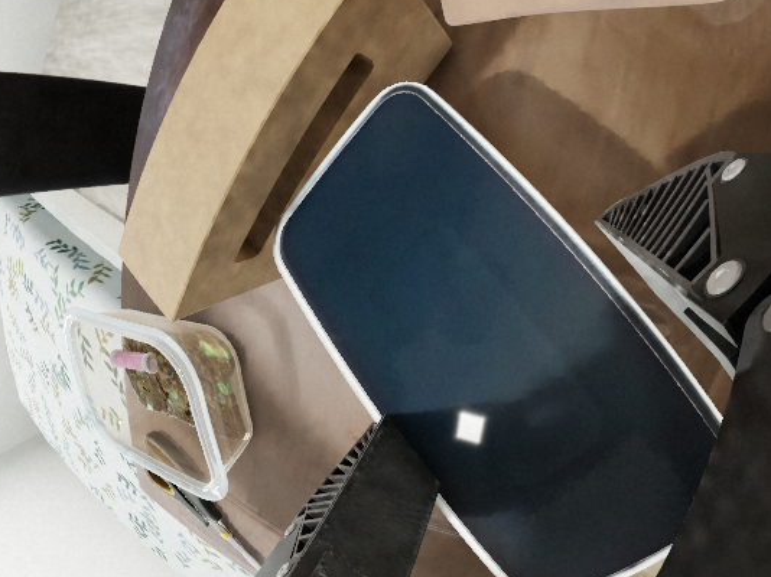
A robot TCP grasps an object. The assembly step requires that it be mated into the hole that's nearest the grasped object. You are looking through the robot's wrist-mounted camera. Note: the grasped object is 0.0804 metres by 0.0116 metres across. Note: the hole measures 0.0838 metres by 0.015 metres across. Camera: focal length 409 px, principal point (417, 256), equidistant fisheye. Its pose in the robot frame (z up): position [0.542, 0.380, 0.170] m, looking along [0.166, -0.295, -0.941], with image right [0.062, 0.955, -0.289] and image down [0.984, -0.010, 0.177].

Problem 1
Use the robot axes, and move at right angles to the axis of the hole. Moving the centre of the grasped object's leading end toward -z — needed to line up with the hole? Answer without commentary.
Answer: No
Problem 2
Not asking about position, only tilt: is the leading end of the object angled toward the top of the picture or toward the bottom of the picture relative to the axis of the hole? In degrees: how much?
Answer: 11° up
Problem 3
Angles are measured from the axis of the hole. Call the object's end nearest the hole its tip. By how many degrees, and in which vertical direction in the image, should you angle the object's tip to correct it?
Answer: 11° down
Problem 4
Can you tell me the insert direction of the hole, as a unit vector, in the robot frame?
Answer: [-0.65, -0.76, 0.00]
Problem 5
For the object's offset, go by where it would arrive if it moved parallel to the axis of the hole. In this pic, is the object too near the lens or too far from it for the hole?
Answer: Too far
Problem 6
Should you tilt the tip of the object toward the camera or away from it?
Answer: toward
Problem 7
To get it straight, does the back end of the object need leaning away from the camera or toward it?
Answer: Away from the camera
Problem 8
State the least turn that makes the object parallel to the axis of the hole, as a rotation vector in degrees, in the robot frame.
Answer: [-12, 11, 7]
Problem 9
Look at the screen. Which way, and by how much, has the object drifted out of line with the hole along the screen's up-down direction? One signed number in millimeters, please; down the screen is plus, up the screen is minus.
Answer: -9 mm
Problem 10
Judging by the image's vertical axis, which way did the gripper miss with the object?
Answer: Up
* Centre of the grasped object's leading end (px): (333, 161)
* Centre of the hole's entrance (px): (298, 165)
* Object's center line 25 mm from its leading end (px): (371, 212)
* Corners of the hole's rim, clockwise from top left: (357, 51), (377, 63), (257, 256), (232, 264)
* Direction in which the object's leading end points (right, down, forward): [-0.58, -0.74, 0.34]
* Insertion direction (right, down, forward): [-0.76, -0.63, 0.12]
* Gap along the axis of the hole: 6 mm
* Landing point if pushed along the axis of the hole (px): (320, 151)
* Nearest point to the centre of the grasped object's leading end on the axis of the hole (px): (310, 176)
